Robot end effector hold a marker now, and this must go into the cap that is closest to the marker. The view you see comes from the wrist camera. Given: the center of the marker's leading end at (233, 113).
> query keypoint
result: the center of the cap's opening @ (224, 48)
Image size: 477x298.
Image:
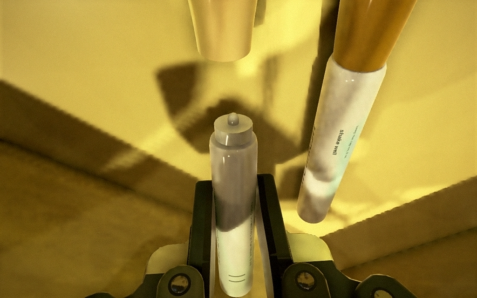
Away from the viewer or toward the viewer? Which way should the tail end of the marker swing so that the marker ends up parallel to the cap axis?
away
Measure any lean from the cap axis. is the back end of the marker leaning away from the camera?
no
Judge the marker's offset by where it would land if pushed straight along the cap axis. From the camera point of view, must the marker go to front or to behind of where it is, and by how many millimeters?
To behind, 5.4 mm
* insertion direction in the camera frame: [0.01, -0.66, -0.75]
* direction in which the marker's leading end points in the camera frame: [-0.01, -0.81, -0.58]
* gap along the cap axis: 18.8 mm
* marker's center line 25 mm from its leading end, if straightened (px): (233, 162)
